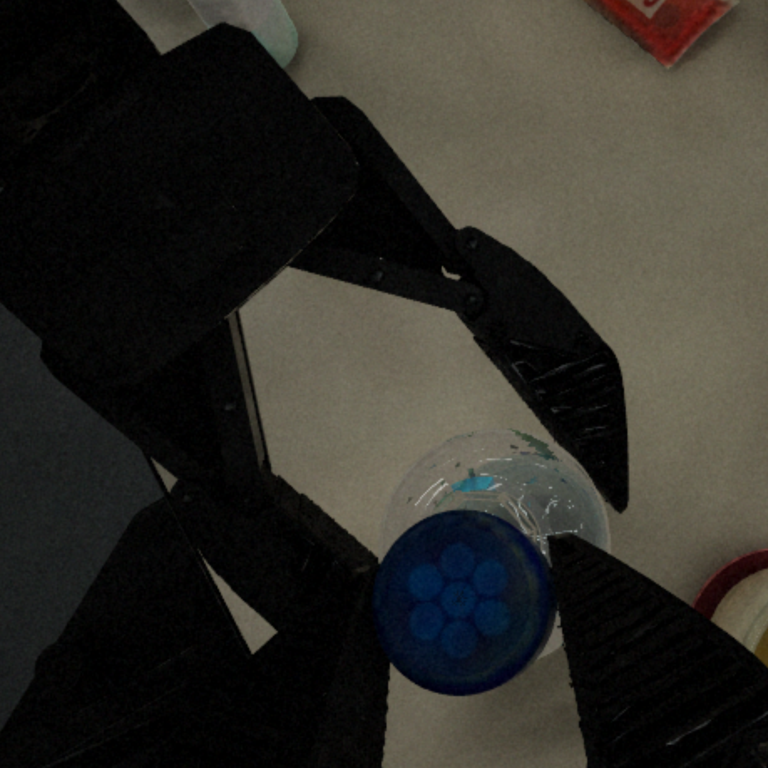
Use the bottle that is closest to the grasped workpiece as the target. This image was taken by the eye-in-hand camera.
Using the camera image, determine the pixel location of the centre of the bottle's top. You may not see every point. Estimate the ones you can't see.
[474, 549]
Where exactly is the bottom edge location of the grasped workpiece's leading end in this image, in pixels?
[471, 689]
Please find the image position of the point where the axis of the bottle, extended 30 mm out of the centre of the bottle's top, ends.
[450, 554]
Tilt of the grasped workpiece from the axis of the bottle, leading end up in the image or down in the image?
down
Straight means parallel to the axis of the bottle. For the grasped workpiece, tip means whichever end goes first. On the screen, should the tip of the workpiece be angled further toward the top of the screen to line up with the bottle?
Yes
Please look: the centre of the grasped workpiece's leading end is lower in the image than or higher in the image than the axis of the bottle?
lower
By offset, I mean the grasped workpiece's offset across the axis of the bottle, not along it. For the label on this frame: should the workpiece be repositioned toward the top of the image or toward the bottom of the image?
Top
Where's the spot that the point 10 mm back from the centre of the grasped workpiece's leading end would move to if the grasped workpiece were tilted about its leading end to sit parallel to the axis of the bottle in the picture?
[465, 605]
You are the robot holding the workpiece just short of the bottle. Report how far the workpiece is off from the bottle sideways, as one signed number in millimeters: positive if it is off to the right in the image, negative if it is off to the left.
+1.9 mm
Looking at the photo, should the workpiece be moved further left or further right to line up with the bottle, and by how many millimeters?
Further left, 1.9 mm
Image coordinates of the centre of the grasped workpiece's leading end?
[473, 600]
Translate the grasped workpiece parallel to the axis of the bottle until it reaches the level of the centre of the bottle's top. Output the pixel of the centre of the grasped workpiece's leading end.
[483, 593]
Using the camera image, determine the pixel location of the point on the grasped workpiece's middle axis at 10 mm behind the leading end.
[464, 600]
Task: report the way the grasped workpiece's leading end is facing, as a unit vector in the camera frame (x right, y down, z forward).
[0.09, 0.27, 0.96]
